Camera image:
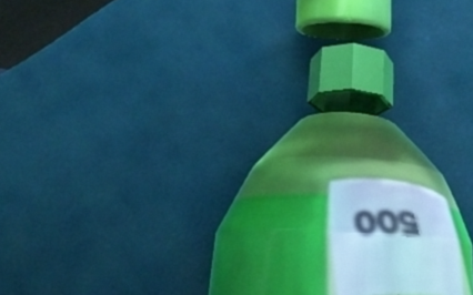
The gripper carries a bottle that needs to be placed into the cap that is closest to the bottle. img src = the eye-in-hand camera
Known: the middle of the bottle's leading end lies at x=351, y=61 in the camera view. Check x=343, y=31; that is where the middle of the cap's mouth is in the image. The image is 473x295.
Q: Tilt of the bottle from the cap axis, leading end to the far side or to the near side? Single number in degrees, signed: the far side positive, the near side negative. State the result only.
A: 16
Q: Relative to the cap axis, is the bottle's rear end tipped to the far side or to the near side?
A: near side
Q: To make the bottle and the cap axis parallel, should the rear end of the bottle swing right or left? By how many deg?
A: 1 degree right
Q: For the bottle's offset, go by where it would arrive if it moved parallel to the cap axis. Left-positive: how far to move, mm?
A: 3 mm
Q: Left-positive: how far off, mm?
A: -3 mm
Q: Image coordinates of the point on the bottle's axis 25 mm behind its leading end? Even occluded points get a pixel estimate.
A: x=348, y=139
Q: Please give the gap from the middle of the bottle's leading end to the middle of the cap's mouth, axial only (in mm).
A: 10
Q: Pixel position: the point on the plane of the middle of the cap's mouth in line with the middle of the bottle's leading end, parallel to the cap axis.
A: x=353, y=29
